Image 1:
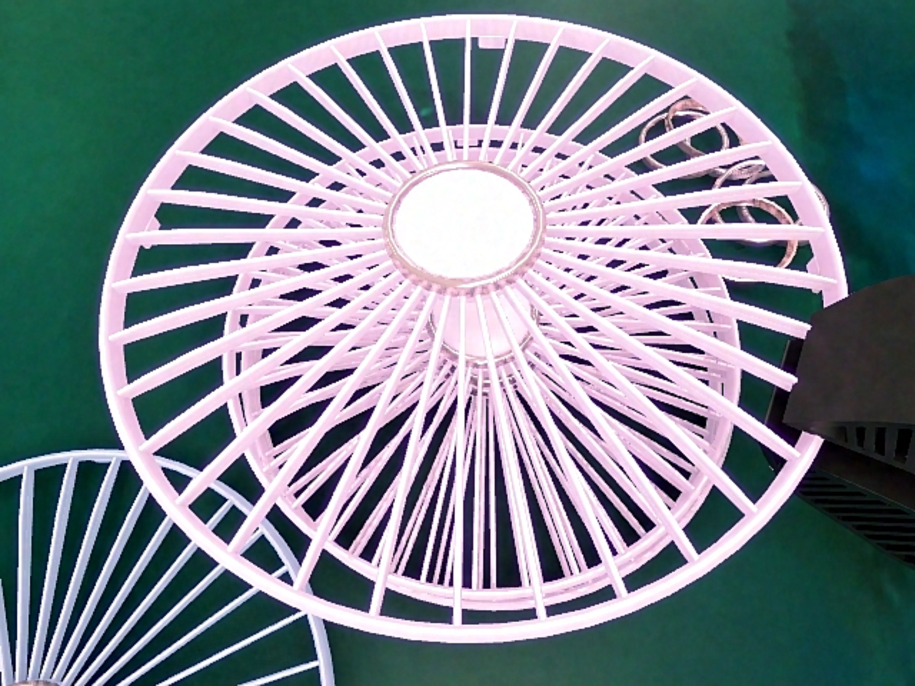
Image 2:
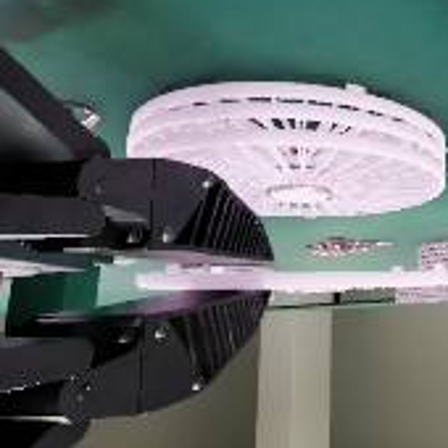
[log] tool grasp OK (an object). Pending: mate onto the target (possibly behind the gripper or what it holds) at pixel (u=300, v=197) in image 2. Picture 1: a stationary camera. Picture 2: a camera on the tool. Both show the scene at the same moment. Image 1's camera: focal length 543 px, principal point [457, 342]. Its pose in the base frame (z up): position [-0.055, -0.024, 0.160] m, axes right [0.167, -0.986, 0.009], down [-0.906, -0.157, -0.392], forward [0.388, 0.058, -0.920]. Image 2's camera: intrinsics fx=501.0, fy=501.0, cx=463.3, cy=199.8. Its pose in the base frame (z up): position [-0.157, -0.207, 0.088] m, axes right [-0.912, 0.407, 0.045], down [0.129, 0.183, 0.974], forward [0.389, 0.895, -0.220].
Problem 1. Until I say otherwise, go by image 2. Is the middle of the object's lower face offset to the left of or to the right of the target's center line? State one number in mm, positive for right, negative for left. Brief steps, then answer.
Leading end at [313, 265], target at [300, 197]
Gap along the axis ≈ 33.2 mm
Pushed straight on, it lands at [315, 197]
Its miss has a component of 14.3 px right
Scale that way ≈ 2.14 px/mm
Offset = 14.3 / 2.14 = 6.7 mm
Final answer: 6.7
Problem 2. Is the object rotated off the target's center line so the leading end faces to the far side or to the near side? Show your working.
If it were straight, the object would be seen about 84° from end-on
It's seen about 89° from end-on
Its back end leans 89 - 84 = 5° to the far side, so its leading end points to the near side
Final answer: Near side
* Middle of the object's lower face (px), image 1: [465, 256]
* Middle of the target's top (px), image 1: [482, 310]
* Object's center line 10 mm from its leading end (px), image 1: [464, 225]
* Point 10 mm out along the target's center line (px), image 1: [484, 292]
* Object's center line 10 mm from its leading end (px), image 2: [312, 286]
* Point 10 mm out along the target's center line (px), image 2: [300, 217]
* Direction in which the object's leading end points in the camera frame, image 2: [-0.01, -0.99, 0.14]
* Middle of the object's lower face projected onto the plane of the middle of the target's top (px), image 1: [462, 324]
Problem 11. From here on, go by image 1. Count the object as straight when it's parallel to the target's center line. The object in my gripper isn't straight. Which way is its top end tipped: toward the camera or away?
Away from the camera.
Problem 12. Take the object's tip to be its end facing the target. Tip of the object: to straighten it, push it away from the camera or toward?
Away
